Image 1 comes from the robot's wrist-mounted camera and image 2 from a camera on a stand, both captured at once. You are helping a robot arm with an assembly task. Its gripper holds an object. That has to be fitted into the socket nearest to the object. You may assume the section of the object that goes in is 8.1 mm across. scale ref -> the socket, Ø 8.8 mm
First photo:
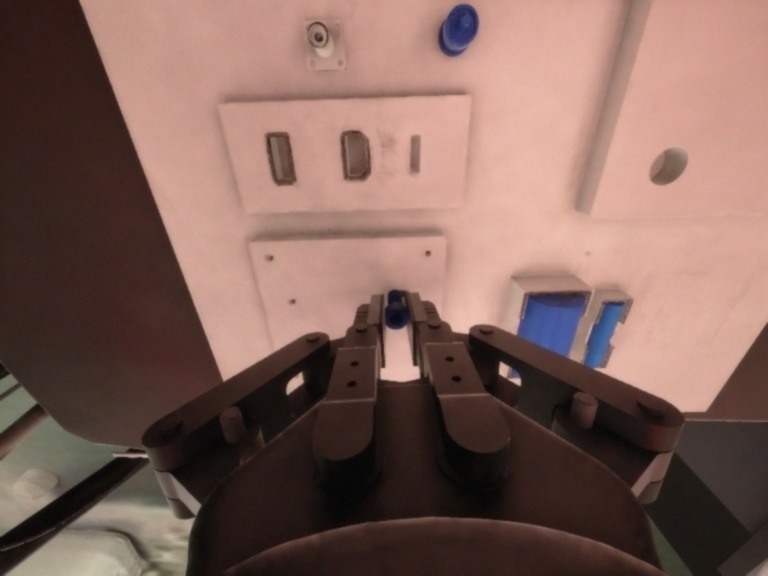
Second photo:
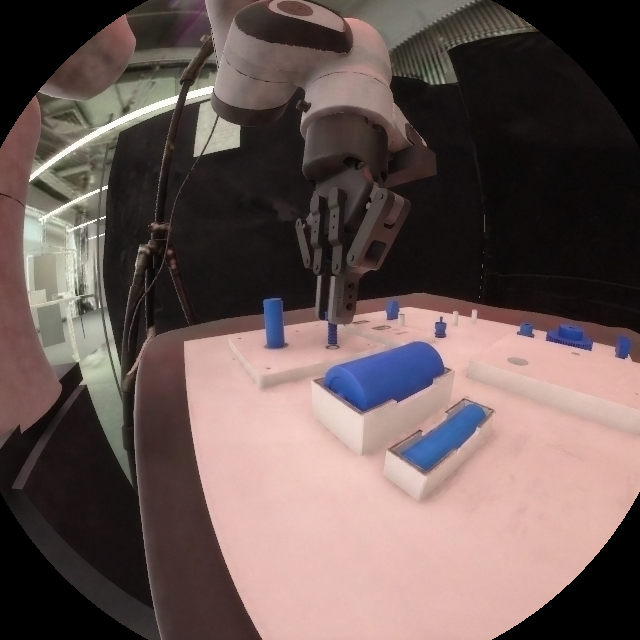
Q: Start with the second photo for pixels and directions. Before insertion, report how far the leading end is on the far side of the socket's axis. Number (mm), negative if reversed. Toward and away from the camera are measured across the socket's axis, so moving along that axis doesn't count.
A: +6.3

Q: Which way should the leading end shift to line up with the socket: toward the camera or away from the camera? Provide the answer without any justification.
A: toward
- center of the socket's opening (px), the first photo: x=402, y=298
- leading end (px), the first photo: x=394, y=295
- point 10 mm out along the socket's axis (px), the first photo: x=404, y=307
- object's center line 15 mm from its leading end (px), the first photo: x=395, y=307
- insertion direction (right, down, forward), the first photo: [0.00, -0.46, 0.89]
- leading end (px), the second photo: x=332, y=343
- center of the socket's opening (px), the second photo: x=332, y=347
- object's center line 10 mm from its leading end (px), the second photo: x=332, y=332
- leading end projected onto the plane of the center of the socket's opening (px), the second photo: x=332, y=344
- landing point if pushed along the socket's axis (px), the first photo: x=394, y=294
